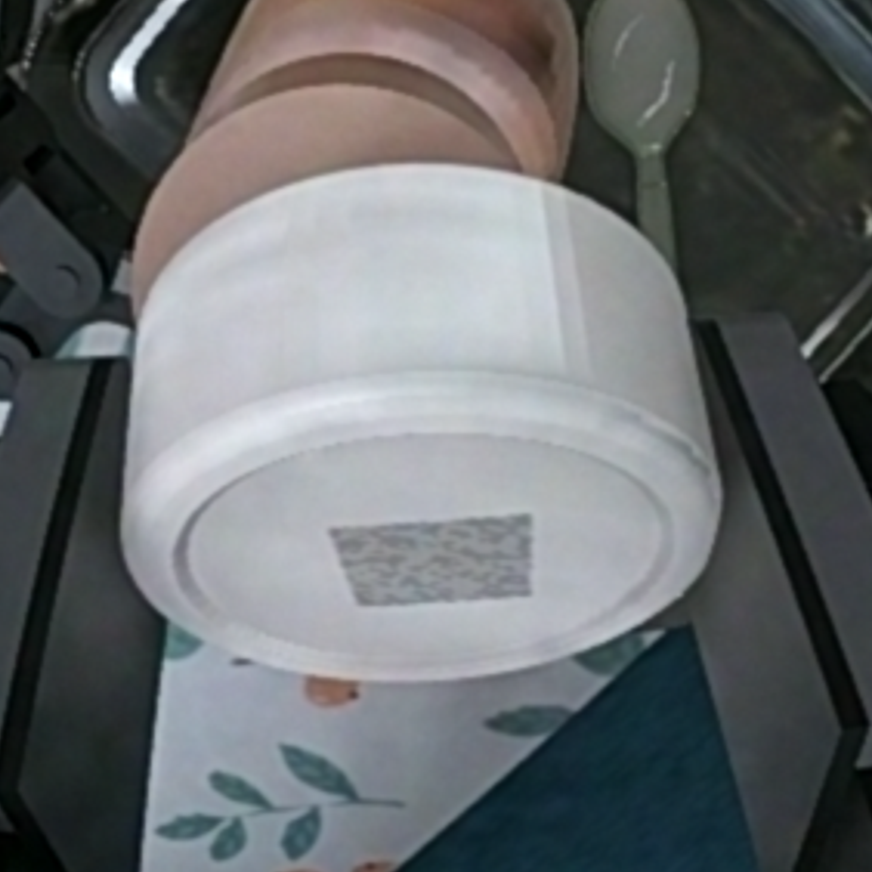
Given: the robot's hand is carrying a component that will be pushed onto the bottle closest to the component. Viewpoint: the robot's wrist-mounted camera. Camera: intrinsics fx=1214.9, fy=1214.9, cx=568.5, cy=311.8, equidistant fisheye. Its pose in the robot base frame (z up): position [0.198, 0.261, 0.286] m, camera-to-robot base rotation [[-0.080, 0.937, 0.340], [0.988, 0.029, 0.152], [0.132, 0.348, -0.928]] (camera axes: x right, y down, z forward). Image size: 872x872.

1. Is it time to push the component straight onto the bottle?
No. Tilt the component's rear end 3 degrees left and 30 degrees closer to the camera, pivoting on its leading end. Move the component 5.8 mm left. Then push it straight on.
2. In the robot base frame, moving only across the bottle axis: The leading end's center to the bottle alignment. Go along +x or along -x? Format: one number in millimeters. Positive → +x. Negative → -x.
0.0
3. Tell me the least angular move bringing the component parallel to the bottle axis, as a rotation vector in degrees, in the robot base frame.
[3, -30, 0]
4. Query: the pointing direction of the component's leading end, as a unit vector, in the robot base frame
[-0.50, -0.05, -0.87]
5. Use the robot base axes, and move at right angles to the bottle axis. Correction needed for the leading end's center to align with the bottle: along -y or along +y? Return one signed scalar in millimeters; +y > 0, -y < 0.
-5.8
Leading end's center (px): [413, 360]
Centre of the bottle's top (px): [343, 300]
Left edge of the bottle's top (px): [128, 290]
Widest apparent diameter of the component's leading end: 547 px
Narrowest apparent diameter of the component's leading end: 339 px
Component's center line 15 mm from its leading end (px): [423, 535]
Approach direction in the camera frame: [-0.13, -0.35, 0.93]
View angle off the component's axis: 53 degrees
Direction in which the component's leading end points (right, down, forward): [-0.12, -0.77, 0.63]
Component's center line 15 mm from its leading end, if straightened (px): [416, 450]
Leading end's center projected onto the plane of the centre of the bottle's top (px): [411, 302]
